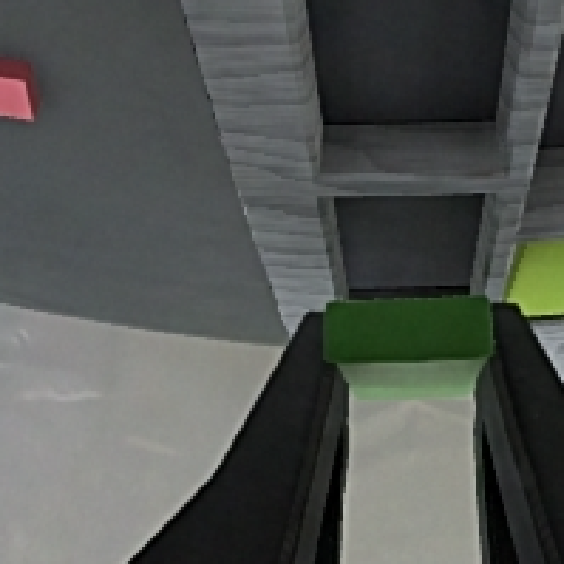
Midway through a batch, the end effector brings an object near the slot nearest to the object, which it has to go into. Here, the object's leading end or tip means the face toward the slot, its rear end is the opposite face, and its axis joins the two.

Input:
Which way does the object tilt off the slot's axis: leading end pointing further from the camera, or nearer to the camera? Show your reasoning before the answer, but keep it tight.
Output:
If it were straight, the object would be seen about 69° from end-on
It's seen about 79° from end-on
Its rear end leans 79 - 69 = 10° further from the camera, so its leading end points nearer to the camera
Final answer: nearer
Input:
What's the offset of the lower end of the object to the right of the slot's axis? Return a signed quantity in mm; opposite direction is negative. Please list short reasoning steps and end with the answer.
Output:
Leading end at (410, 331), slot at (410, 276)
Gap along the axis ≈ 8.7 mm
Pushed straight in, it lands at (408, 276)
Its miss has a component of 2.1 px to the left
Scale that way ≈ 6.92 px/mm
Offset = 2.1 / 6.92 = 0.3 mm
Final answer: -0.3
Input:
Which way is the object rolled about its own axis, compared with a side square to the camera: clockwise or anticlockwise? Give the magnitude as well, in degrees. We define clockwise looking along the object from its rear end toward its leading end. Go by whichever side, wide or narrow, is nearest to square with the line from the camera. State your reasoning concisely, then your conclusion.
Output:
Across its leading end, its midline runs from (341, 333) to (478, 327)
Square to the camera, that would run from (341, 333) to (478, 328)
So it's rolled about 1° anticlockwise
Final answer: 1° anticlockwise
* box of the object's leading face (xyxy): [323, 292, 490, 356]
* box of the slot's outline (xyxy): [321, 194, 502, 332]
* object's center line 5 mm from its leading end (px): (411, 365)
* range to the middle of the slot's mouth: 11.7 cm
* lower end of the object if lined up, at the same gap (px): (412, 331)
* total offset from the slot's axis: 0.3 mm
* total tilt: 10°
